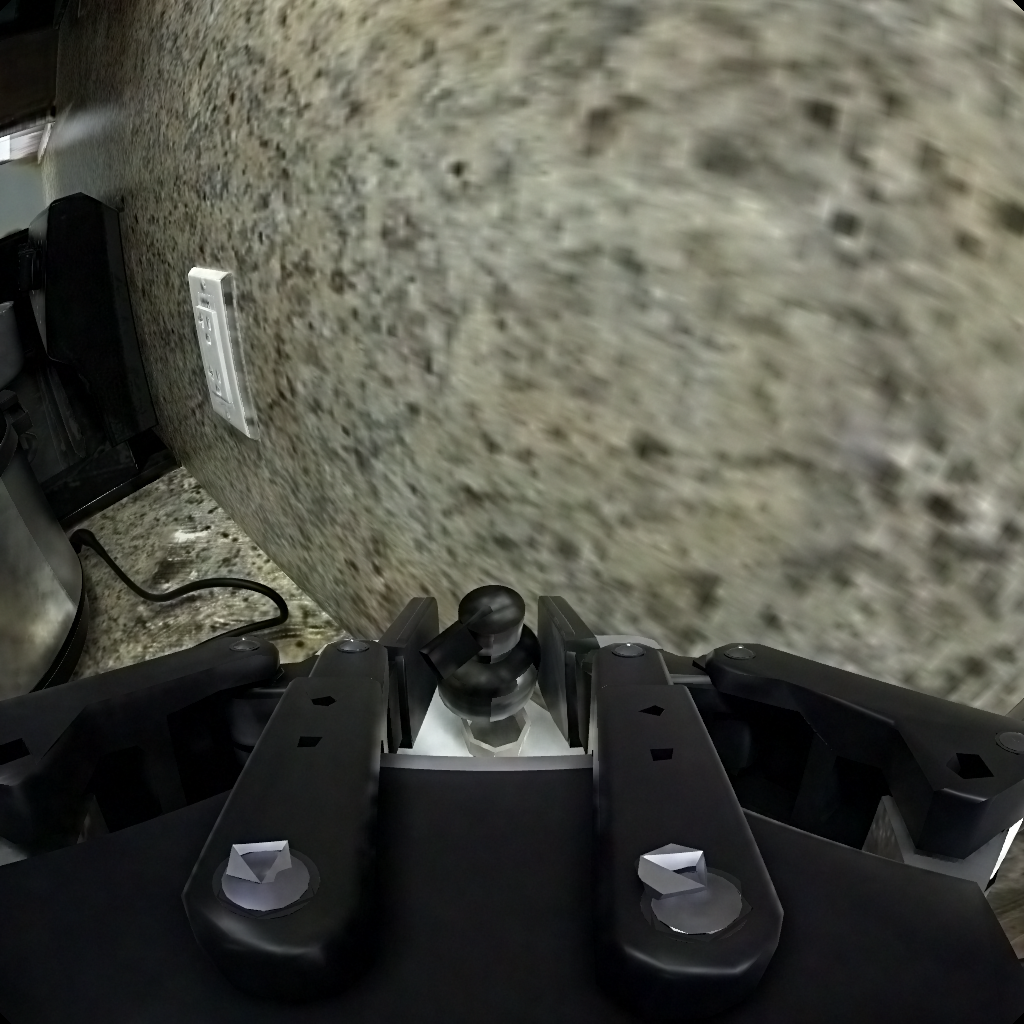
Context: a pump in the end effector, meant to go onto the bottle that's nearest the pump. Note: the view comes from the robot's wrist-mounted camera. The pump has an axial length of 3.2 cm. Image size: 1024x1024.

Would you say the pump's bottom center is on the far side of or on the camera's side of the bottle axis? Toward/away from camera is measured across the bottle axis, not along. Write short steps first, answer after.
Bottom at (486, 681), bottle at (496, 721)
Gap along the axis ≈ 19.1 mm
Pushed straight on, it lands at (483, 714)
Its miss has a component of 4.9 px away from the camera
Scale that way ≈ 3.04 px/mm
Offset = 4.9 / 3.04 = 1.6 mm
Answer: Far side
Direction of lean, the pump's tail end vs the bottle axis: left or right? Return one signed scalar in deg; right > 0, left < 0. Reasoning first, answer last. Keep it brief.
Bottom at (486, 681)
30 mm back along its center line: (491, 608)
If it were straight, that would be at (494, 608)
The difference has a component of 2.6 px left
At about 4.78 px/mm, that's 2.6 / 4.78 = 0.5 mm
Its tail end leans asin(0.5 / 30) = 1° that way, so its bottom points right
Answer: -1
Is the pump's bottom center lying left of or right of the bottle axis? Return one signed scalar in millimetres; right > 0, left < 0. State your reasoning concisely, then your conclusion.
Bottom at (486, 681), bottle at (496, 721)
Gap along the axis ≈ 19.1 mm
Pushed straight on, it lands at (483, 714)
Its miss has a component of 13.3 px left
Scale that way ≈ 3.51 px/mm
Offset = 13.3 / 3.51 = 3.8 mm
Answer: -3.8
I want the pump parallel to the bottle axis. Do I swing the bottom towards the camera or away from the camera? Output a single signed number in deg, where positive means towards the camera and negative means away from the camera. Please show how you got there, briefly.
Bottom at (486, 681)
30 mm back along its center line: (491, 608)
If it were straight, that would be at (494, 608)
The difference has a component of 0.8 px towards the camera
At about 3.68 px/mm, that's 0.8 / 3.68 = 0.2 mm
Its tail end leans asin(0.2 / 30) = 0° that way
Answer: 0
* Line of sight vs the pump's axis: 31°
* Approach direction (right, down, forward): [-0.09, 0.77, 0.63]
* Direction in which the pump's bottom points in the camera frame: [-0.07, 0.77, 0.64]
